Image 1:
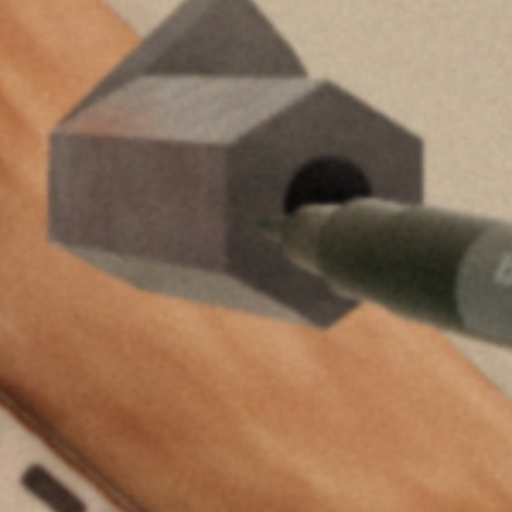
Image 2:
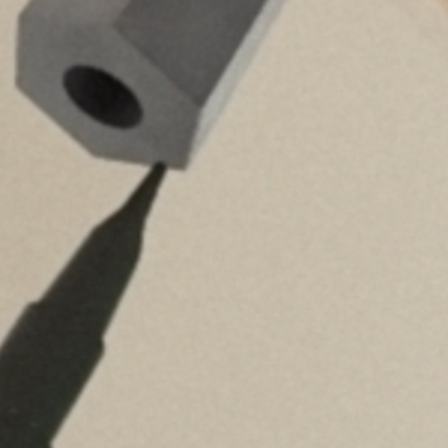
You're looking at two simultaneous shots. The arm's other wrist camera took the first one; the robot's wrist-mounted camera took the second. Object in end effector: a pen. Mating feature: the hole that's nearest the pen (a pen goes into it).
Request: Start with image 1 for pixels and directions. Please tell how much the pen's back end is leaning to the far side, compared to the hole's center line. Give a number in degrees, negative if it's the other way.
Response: -1
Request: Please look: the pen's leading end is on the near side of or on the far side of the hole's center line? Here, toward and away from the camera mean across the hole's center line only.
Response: Near side
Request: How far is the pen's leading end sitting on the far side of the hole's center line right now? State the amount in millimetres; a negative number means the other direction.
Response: -9.6
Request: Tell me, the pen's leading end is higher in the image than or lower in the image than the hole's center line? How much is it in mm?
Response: Lower, 2.8 mm
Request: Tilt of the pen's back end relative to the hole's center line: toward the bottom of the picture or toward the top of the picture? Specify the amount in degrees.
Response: Down, 2°
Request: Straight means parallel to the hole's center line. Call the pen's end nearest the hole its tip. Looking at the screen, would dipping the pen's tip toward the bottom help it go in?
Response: Yes
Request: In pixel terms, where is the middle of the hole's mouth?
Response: (329, 204)
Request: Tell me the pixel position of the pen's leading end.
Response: (259, 223)
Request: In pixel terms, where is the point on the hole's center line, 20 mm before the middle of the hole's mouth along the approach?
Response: (423, 214)
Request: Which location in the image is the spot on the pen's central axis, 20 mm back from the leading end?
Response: (348, 244)
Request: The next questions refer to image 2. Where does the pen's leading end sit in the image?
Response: (164, 160)
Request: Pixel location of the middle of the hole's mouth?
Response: (102, 97)
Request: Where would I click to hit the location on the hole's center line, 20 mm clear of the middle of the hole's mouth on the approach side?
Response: (8, 234)
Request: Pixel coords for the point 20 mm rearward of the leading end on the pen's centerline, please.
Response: (77, 307)
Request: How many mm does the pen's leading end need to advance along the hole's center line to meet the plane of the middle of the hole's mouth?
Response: 4.4 mm
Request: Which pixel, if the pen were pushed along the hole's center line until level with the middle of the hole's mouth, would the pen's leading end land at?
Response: (183, 130)
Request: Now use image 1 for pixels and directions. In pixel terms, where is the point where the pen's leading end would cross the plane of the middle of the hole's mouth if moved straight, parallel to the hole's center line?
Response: (241, 220)
